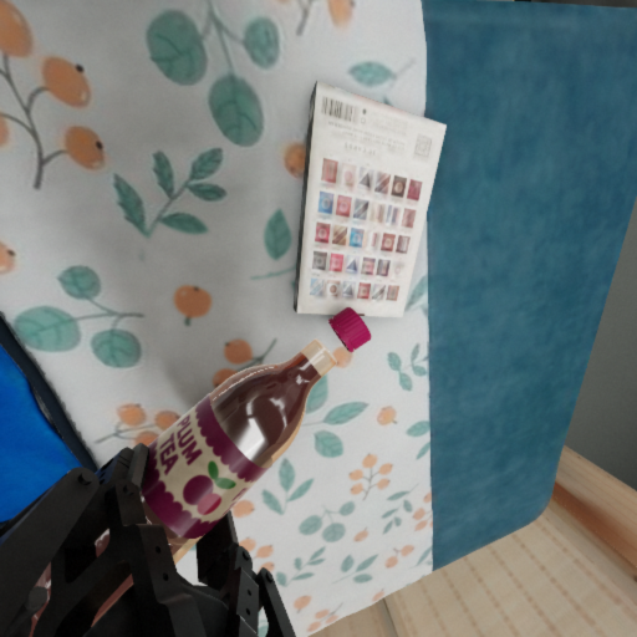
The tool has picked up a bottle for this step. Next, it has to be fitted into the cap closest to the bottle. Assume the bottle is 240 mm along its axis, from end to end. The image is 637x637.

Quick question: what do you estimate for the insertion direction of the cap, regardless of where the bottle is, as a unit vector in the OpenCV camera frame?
[0.82, -0.58, 0.02]
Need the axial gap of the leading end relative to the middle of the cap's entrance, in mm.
14.7
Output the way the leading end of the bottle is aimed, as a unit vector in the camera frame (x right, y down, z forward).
[0.73, -0.63, 0.25]
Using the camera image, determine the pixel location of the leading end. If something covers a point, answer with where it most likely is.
(325, 350)
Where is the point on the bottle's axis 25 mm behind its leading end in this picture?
(301, 373)
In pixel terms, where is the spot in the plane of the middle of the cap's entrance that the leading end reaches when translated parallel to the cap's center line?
(341, 339)
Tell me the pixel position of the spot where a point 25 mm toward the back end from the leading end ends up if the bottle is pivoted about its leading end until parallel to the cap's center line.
(299, 369)
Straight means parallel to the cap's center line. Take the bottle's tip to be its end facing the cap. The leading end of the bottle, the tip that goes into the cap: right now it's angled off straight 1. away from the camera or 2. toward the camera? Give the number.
1
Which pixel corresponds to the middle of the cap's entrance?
(339, 336)
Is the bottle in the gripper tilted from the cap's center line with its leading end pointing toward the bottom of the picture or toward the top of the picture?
up
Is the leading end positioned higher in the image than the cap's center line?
no
